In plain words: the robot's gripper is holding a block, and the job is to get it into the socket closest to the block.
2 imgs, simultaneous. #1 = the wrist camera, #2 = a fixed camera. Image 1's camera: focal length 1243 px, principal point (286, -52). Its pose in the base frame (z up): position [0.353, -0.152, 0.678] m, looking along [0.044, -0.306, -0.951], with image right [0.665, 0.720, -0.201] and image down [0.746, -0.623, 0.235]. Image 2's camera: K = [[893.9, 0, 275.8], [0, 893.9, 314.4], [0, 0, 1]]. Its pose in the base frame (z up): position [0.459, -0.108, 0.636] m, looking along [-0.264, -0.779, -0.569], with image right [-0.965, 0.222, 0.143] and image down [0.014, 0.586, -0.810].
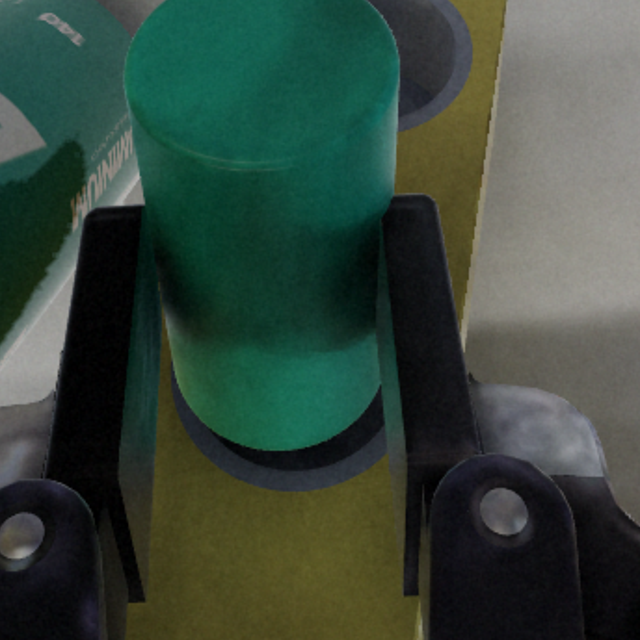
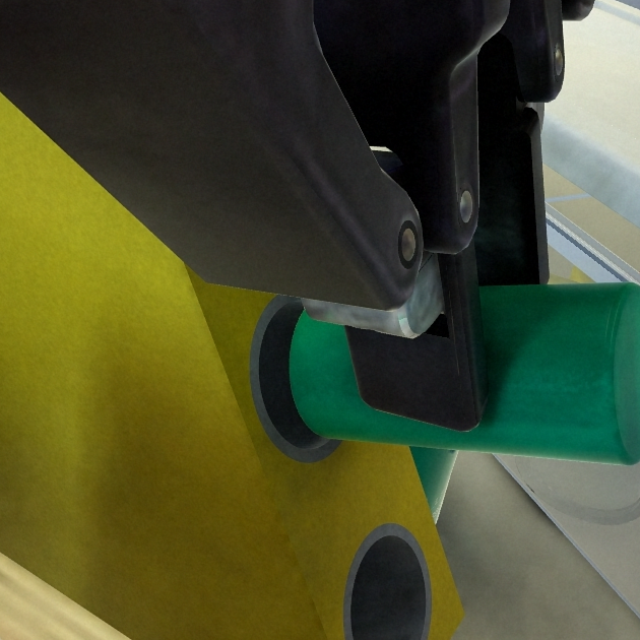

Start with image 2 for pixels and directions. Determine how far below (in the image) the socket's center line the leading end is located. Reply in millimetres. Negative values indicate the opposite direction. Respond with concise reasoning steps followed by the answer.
Leading end at (330, 364), socket at (307, 374)
Gap along the axis ≈ 5.0 mm
Pushed straight in, it lands at (310, 366)
Its miss has a component of 7.8 px toward the top of the picture
Scale that way ≈ 4.91 px/mm
Offset = 7.8 / 4.91 = 1.6 mm
Answer: -1.6
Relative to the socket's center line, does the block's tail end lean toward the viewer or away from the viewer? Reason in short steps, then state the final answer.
If it were straight, the block would be seen about 54° from end-on
It's seen about 56° from end-on
Its tail end leans 56 - 54 = 2° away from the viewer, so its leading end points toward the viewer
Answer: Away
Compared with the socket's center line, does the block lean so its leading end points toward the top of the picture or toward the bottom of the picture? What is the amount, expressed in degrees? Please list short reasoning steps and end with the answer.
Leading end at (330, 364)
50 mm back along its center line: (579, 371)
If it were straight, that would be at (573, 342)
The difference has a component of 29.0 px toward the bottom of the picture
At about 6.03 px/mm, that's 29.0 / 6.03 = 4.8 mm
Its tail end leans asin(4.8 / 50) = 6° that way, so its leading end points toward the top of the picture
Answer: 6° up
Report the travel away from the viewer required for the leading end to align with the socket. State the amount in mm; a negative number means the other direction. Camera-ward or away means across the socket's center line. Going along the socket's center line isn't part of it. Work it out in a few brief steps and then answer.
Image 2: leading end at (330, 364), socket at (307, 374)
Image 1: leading end at (280, 351), socket at (296, 361)
Let g be the gap along the axis, d the offset away from image 2's camera, and s the offset downward in image 2
s ≈ -1.6 mm
In image 2 it looks 4.7 mm out along the axis: 0.79 g + 0.61 d = 4.7
In image 1 it looks -1.9 mm across the axis (right is positive): -0.73 d + 0.69 s = -1.9
Solving: g = 5.1 mm, d = 1.1 mm
Answer: -1.1
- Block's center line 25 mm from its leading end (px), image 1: (272, 245)
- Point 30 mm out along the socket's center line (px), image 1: (281, 258)
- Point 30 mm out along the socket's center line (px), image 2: (437, 363)
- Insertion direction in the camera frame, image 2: [-0.77, 0.11, 0.63]
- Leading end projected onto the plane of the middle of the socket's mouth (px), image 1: (282, 366)
